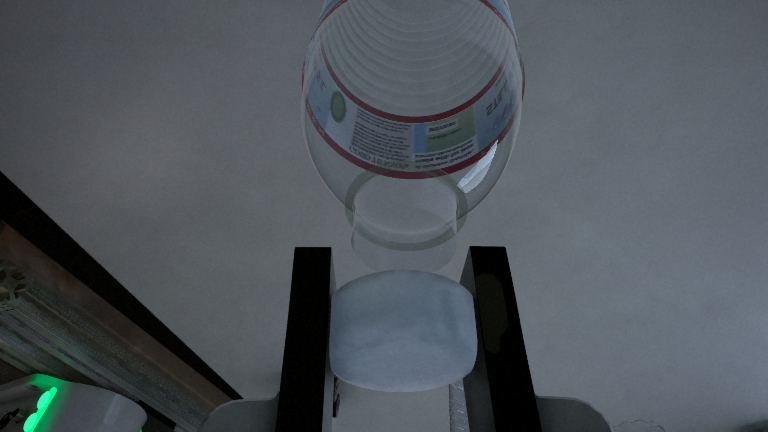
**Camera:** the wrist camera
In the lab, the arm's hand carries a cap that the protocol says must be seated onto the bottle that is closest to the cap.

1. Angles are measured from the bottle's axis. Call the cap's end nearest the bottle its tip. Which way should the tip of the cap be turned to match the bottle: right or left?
Right
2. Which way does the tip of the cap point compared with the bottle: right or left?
Left
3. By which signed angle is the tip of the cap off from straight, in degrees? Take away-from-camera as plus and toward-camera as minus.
-5°
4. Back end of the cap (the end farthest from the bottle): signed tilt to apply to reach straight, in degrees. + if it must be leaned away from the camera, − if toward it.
-5°
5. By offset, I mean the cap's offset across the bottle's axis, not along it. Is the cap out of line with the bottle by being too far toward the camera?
No
